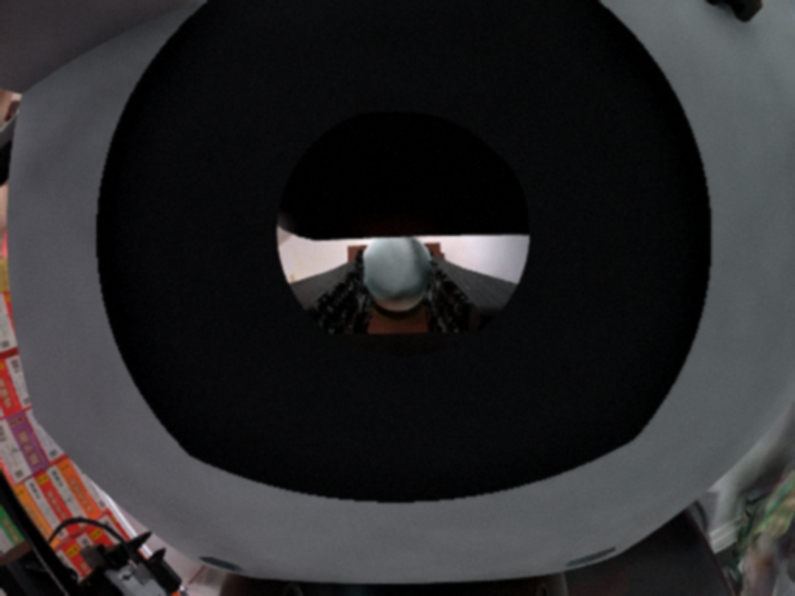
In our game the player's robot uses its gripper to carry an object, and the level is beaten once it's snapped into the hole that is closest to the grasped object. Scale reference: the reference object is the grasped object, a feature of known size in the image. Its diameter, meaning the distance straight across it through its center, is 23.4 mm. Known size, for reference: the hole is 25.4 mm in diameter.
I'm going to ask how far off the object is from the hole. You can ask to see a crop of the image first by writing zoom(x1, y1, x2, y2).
zoom(310, 210, 470, 370)
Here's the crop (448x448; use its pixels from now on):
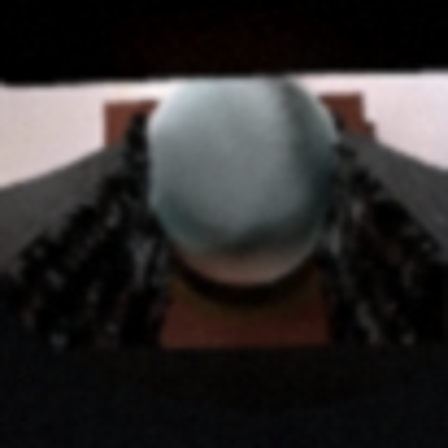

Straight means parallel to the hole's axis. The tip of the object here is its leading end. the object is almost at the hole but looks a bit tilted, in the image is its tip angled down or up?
its tip is angled down.

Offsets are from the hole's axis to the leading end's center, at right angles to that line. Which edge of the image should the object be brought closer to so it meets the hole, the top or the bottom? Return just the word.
bottom

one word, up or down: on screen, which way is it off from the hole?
up

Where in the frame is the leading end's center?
(243, 201)

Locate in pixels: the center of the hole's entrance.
(245, 222)

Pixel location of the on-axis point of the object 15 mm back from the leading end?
(241, 176)

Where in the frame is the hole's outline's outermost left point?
(159, 222)

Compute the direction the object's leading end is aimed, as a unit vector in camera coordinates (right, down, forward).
[0.02, 0.17, 0.99]

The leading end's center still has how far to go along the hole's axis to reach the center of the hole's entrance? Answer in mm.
Unclear from nearly end-on: about 0 to 16 mm. A side view would help.

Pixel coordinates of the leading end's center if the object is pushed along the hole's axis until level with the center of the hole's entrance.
(243, 208)

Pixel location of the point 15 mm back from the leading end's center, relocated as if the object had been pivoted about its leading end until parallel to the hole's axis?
(244, 182)
